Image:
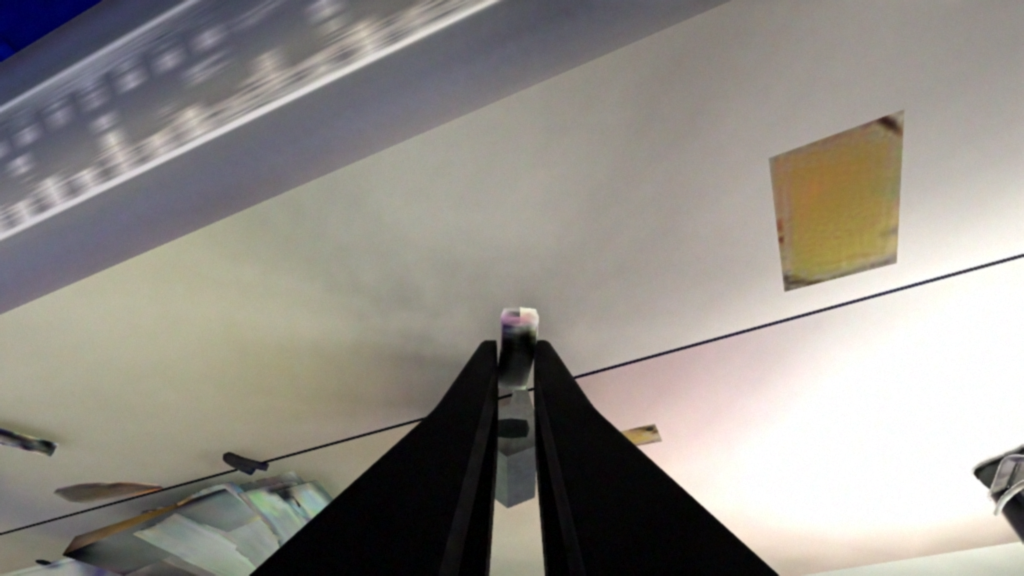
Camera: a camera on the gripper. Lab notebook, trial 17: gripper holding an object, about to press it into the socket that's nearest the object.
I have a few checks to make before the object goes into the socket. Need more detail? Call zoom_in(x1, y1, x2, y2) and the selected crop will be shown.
zoom_in(420, 270, 650, 500)
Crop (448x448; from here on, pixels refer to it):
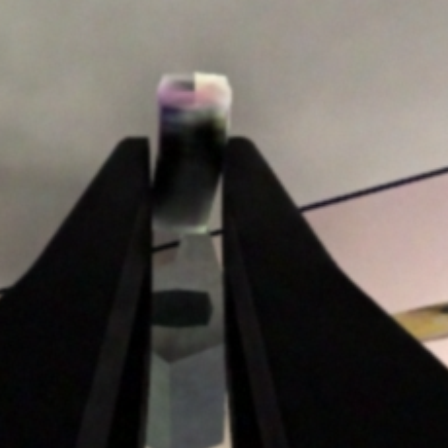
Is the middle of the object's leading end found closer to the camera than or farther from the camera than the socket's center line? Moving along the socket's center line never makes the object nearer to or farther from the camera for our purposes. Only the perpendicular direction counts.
farther
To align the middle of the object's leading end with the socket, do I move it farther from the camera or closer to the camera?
closer
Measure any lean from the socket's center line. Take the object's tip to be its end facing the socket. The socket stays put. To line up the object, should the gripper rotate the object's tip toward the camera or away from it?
Rotate the tip 9° toward the camera.
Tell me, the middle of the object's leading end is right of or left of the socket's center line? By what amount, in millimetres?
0 mm
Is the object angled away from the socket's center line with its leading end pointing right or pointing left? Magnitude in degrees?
3° left
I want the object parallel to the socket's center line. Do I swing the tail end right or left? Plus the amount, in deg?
3° left
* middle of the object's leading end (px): (179, 216)
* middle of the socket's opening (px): (177, 308)
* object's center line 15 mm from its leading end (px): (187, 149)
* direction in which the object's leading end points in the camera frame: [-0.06, 0.63, 0.77]
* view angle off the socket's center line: 33°
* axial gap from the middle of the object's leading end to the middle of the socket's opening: 9 mm
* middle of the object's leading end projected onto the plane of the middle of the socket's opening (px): (179, 260)
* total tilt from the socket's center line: 10°
